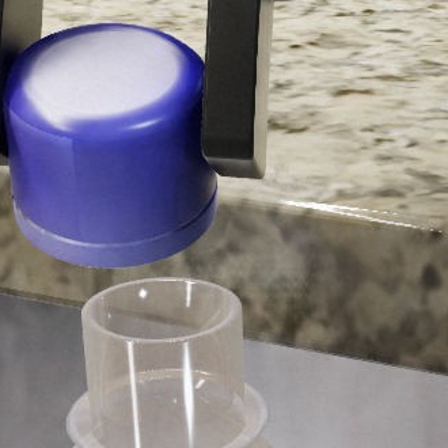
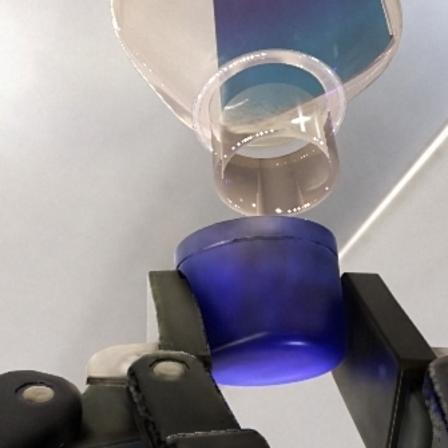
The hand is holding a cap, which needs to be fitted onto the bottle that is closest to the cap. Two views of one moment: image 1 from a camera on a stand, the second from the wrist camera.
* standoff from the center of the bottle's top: 18.1 mm
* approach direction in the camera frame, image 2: [0.02, -0.77, 0.63]
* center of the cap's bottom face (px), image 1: (116,204)
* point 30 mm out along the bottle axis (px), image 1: (151,125)
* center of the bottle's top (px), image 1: (162,309)
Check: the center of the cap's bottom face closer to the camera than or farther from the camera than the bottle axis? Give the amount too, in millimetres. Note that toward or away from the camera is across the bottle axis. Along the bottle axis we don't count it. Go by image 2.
farther, 0.6 mm
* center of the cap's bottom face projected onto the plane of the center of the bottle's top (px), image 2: (247,182)
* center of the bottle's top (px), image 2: (276,176)
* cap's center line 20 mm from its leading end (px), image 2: (263,350)
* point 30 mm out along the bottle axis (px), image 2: (291,294)
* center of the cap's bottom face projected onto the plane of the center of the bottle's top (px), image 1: (124,313)
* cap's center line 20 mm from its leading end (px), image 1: (107,91)
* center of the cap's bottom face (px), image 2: (254,250)
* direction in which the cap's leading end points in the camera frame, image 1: [-0.02, 0.70, 0.71]
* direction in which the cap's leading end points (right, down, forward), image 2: [-0.02, -0.92, 0.39]
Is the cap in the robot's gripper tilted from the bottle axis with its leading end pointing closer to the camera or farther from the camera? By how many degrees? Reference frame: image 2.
closer, 16.7 deg
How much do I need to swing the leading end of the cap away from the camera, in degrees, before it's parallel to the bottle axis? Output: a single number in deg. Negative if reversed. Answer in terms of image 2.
16.7
